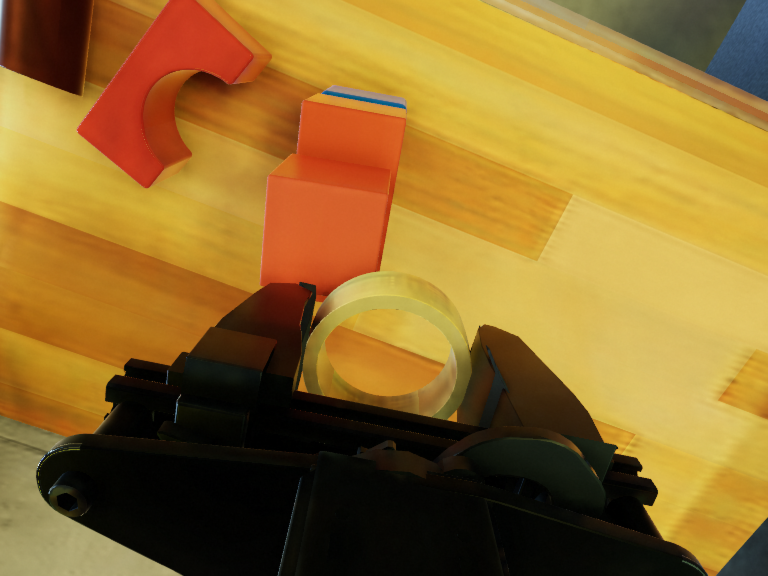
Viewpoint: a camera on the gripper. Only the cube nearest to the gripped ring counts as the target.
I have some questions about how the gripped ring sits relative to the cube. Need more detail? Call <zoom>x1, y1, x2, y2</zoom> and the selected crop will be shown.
<zoom>210, 70, 680, 540</zoom>
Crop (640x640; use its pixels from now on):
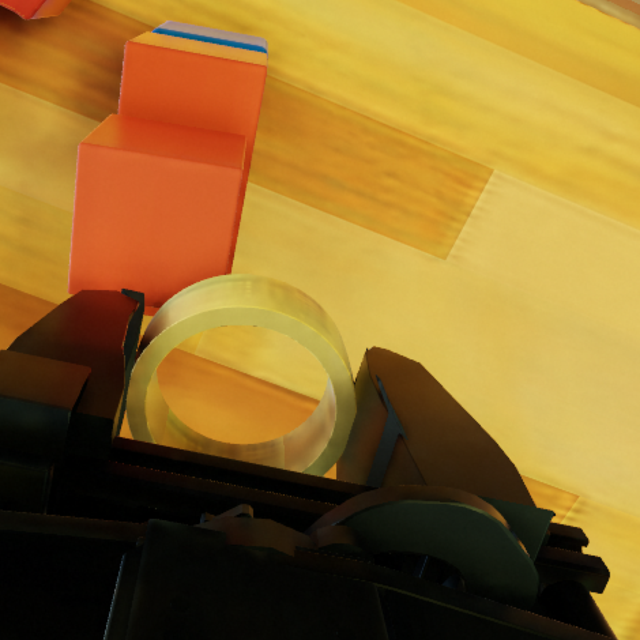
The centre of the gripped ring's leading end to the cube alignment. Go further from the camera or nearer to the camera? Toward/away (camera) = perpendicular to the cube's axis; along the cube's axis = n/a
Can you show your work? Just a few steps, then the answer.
Leading end at (242, 371), cube at (151, 235)
Gap along the axis ≈ 0.7 mm
Pushed straight on, it lands at (242, 369)
Its miss has a component of 115.0 px further from the camera
Scale that way ≈ 4.87 px/mm
Offset = 115.0 / 4.87 = 23.6 mm
=> Nearer
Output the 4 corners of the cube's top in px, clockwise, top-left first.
(77, 141), (244, 169), (219, 320), (65, 296)
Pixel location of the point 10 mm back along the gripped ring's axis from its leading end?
(241, 397)
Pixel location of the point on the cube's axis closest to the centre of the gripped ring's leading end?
(151, 236)
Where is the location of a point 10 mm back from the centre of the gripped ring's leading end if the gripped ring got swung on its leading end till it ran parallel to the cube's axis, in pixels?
(241, 397)
